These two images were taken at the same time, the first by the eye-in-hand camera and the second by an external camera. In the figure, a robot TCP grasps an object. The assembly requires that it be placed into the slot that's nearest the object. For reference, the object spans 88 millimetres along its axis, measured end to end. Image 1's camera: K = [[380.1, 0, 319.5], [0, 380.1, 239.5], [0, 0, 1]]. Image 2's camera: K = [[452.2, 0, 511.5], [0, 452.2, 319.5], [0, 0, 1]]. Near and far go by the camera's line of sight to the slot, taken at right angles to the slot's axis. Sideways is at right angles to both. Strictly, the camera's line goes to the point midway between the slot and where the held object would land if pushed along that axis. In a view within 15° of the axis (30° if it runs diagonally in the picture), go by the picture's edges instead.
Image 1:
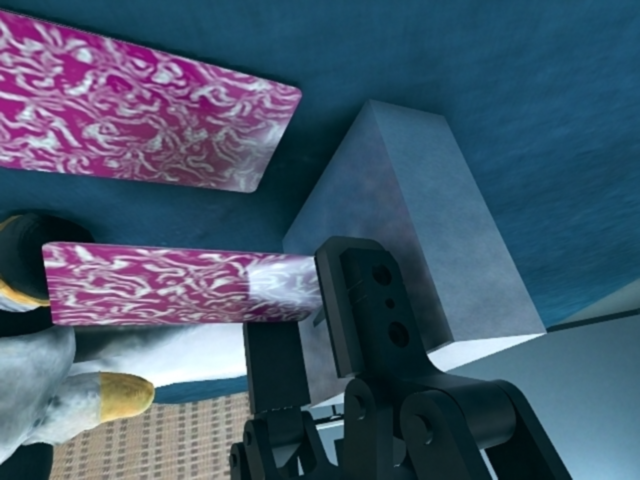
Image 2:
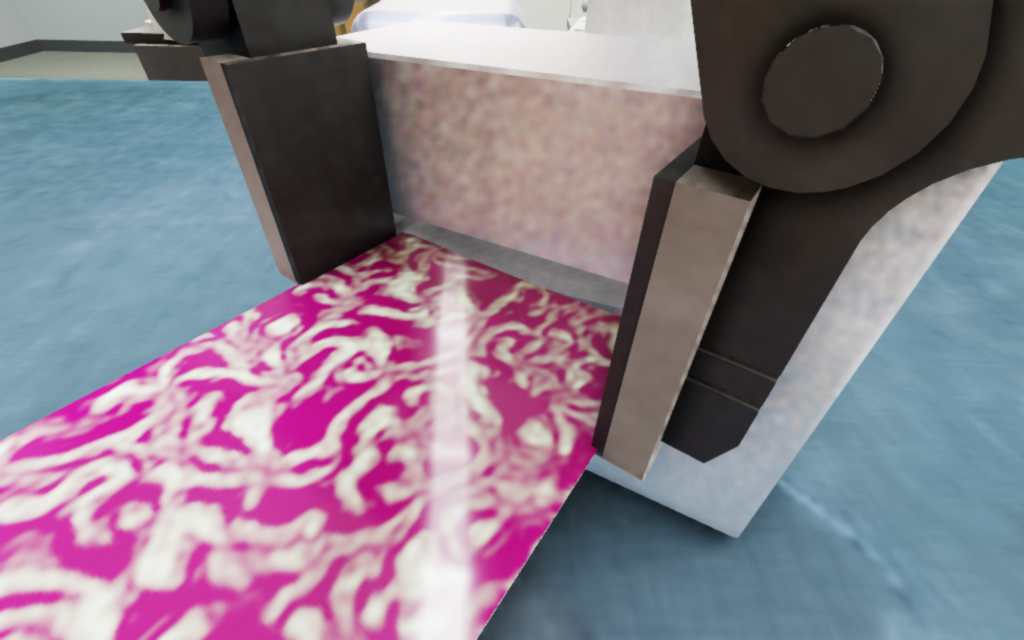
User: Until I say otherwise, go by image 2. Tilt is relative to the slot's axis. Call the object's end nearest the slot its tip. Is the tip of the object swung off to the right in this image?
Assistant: Yes.
